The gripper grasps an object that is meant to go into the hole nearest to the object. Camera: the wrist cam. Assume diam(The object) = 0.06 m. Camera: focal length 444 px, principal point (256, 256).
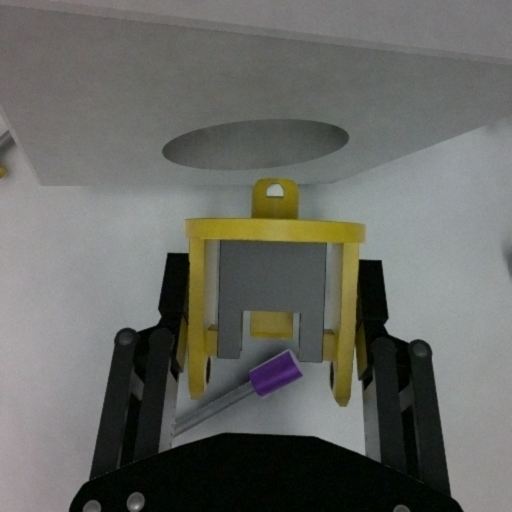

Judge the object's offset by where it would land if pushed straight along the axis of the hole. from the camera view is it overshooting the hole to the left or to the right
to the right
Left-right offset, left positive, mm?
-5.9 mm
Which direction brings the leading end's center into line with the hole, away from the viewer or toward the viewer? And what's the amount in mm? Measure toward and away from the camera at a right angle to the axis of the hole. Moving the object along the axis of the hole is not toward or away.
0.1 mm away
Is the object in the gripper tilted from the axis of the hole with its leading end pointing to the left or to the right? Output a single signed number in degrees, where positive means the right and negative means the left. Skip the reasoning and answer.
+6
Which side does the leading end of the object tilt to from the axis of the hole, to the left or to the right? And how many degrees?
6° right
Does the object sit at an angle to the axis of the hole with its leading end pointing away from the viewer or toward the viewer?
Toward
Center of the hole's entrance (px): (255, 149)
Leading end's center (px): (275, 180)
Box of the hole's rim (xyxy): [162, 119, 349, 170]
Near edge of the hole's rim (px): (251, 120)
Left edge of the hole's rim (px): (164, 157)
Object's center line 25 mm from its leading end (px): (273, 255)
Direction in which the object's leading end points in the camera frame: [0.03, -1.00, -0.04]
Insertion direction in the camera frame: [-0.08, -1.00, 0.02]
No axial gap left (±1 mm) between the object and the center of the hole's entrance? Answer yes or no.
No
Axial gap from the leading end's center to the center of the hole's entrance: 11.0 mm
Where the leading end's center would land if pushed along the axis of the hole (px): (273, 148)
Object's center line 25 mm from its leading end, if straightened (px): (281, 255)
